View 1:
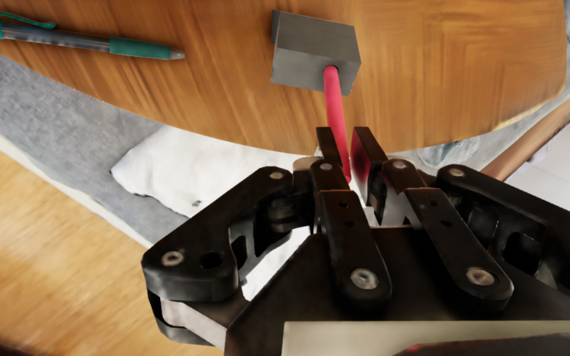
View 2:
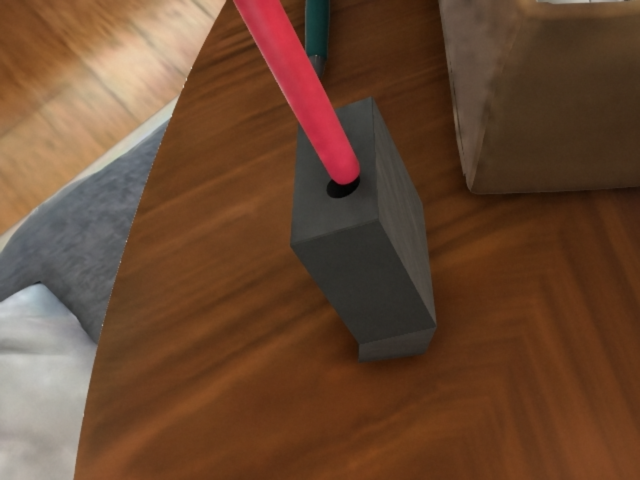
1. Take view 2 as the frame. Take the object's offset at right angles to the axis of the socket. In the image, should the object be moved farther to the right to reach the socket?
No
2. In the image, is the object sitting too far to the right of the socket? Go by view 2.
Yes
